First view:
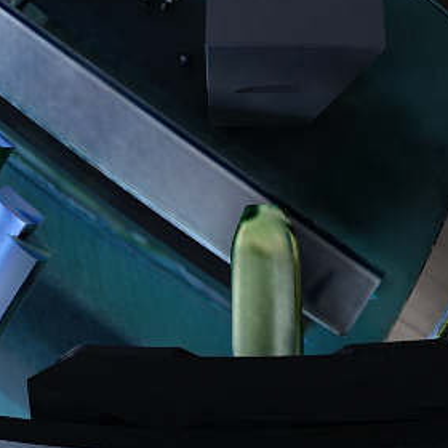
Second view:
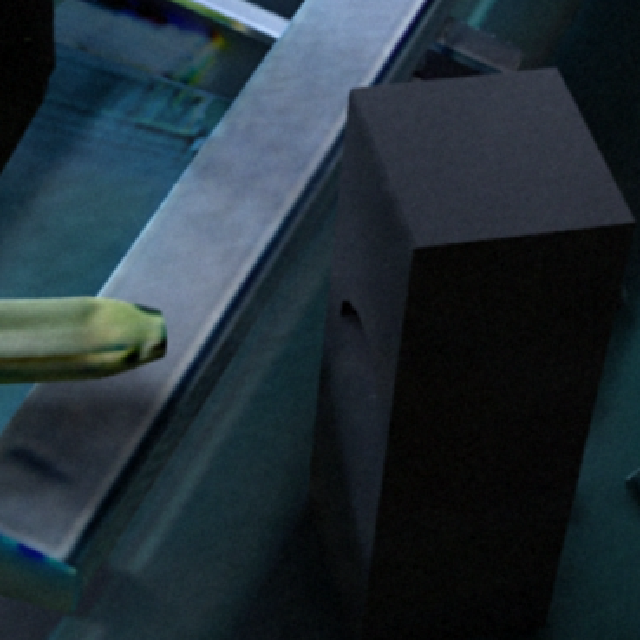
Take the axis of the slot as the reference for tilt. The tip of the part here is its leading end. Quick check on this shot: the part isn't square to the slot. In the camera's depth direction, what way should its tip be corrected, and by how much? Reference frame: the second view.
Toward the camera, 2°
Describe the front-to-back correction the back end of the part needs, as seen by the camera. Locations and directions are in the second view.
Leaning away from the camera
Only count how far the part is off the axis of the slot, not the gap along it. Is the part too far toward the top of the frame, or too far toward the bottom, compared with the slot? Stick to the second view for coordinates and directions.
Too far toward the top
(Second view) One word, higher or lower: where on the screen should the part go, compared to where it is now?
lower
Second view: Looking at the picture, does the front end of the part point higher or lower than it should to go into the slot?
lower
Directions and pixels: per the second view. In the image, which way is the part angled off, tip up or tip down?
Tip down
